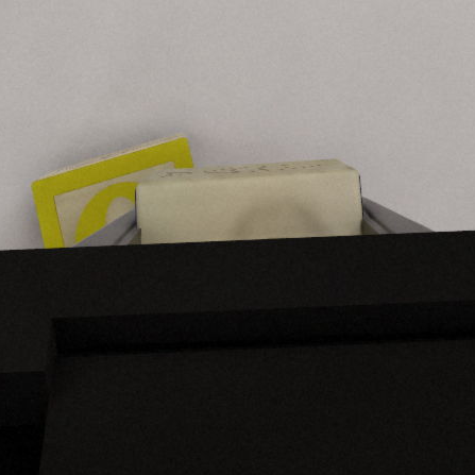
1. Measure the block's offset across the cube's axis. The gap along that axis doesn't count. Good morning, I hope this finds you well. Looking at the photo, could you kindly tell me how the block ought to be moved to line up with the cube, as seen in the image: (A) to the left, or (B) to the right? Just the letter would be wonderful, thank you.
A
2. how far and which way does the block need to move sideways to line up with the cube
20 mm left
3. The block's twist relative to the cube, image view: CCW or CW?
CW
